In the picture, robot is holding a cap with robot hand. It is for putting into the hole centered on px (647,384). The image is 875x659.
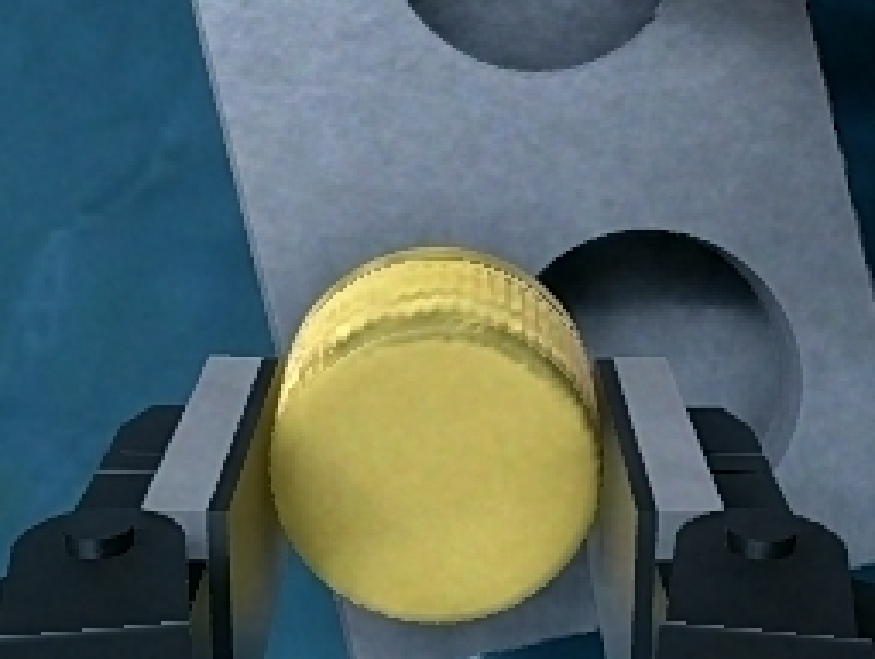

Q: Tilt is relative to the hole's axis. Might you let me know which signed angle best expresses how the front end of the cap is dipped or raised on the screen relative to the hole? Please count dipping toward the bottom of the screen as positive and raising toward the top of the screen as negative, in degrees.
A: -15°
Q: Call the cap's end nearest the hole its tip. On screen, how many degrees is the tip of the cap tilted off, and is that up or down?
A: 15°, up
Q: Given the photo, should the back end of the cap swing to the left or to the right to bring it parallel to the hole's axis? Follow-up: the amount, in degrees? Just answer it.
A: 0 degrees
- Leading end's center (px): (438, 393)
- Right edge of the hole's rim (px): (802, 384)
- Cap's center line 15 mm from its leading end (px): (437, 454)
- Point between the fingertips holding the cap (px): (437, 477)
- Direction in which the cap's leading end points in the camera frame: [-0.01, -0.29, 0.96]
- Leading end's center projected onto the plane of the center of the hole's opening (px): (439, 381)
